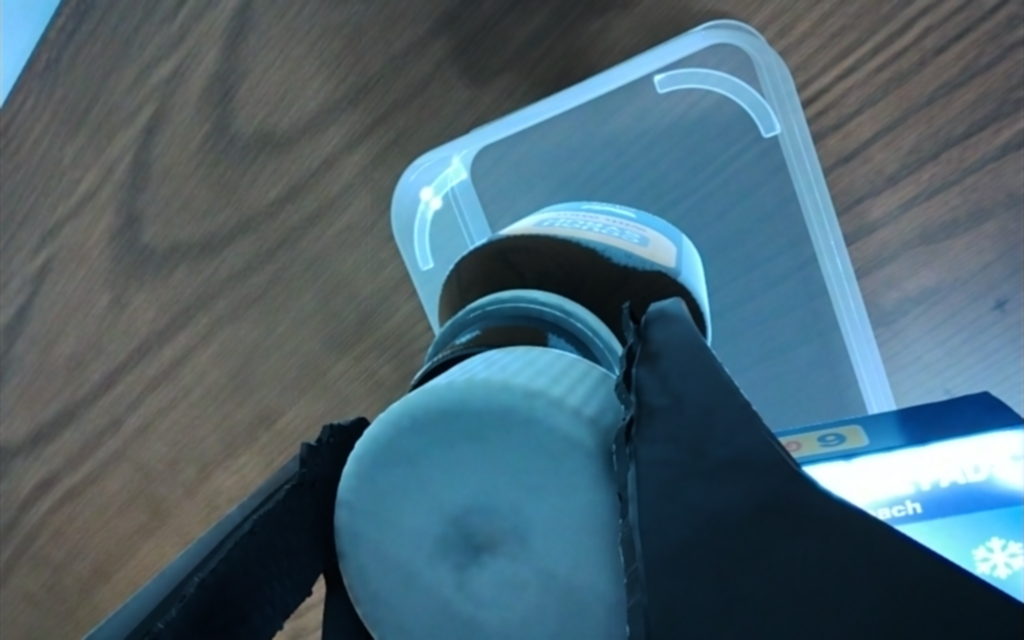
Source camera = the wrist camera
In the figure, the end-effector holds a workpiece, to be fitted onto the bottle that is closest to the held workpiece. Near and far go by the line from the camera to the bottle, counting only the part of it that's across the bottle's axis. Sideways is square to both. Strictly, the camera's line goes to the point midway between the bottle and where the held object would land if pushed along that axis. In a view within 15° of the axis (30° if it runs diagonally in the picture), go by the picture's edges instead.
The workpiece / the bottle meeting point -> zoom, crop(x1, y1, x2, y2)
crop(310, 60, 890, 640)
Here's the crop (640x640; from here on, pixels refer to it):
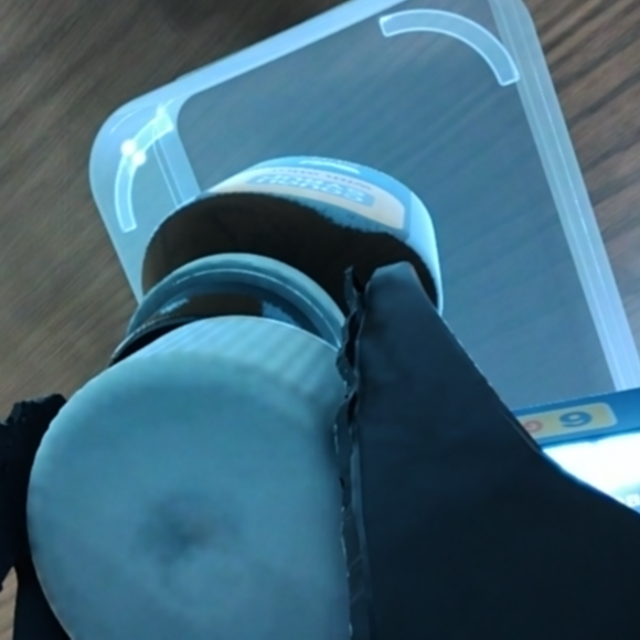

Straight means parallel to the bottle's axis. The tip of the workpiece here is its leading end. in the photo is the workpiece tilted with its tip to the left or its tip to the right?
right

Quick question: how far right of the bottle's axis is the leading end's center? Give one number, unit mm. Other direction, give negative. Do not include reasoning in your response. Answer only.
5.8

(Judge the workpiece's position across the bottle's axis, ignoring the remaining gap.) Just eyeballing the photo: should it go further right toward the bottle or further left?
It should go further left.

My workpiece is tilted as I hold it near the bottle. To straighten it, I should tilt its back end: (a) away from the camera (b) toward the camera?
a

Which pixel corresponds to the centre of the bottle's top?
(202, 429)

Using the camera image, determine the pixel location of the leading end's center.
(245, 472)

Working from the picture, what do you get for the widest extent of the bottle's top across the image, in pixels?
237 px

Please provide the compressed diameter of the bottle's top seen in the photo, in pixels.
204 px

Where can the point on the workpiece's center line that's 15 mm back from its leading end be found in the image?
(194, 546)

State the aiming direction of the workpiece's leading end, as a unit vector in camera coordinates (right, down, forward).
[0.29, -0.13, 0.95]

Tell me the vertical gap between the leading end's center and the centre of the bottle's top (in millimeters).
6.9 mm

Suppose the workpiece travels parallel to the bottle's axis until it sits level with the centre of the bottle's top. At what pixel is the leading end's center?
(260, 439)

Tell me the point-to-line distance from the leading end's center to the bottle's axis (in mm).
6.3 mm
